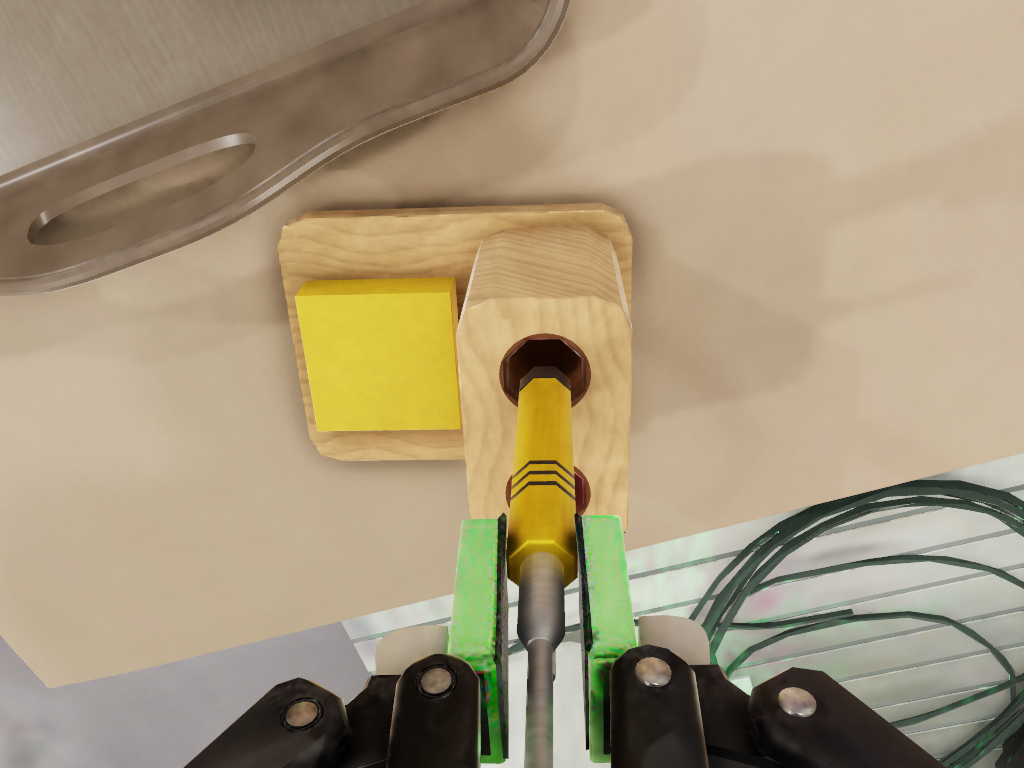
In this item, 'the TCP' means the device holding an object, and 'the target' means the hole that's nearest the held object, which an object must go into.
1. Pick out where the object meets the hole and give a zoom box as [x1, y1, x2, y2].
[420, 260, 660, 500]
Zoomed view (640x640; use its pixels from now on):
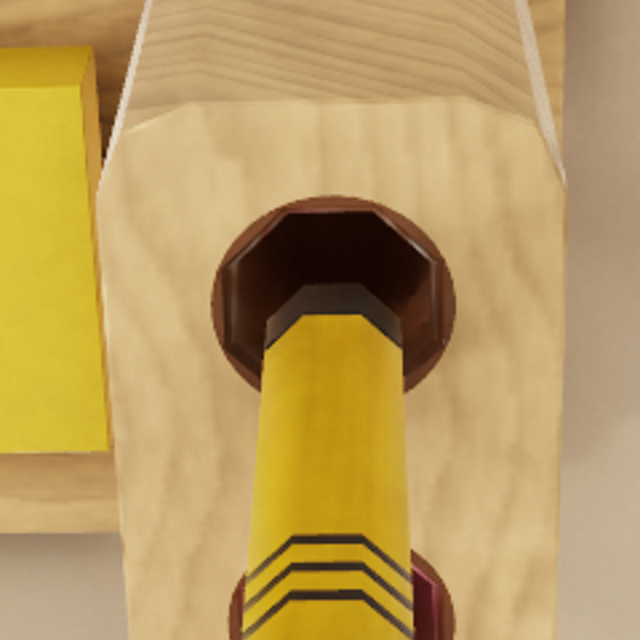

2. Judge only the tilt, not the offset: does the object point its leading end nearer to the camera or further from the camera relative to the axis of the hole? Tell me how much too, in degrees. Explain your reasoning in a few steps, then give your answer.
Leading end at [334, 339]
30 mm back along its center line: [331, 493]
If it were straight, that would be at [331, 498]
The difference has a component of 5.2 px nearer to the camera
At about 9.93 px/mm, that's 5.2 / 9.93 = 0.5 mm
Its rear end leans asin(0.5 / 30) = 1° that way, so its leading end points further from the camera
Final answer: further, 1 degree

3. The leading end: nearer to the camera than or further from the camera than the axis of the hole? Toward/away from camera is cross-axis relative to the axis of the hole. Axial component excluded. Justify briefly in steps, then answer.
Leading end at [334, 339], hole at [333, 307]
Gap along the axis ≈ 4.0 mm
Pushed straight in, it lands at [334, 321]
Its miss has a component of 13.5 px further from the camera
Scale that way ≈ 8.96 px/mm
Offset = 13.5 / 8.96 = 1.5 mm
Final answer: further
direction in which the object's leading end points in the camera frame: [0.04, -0.44, 0.90]
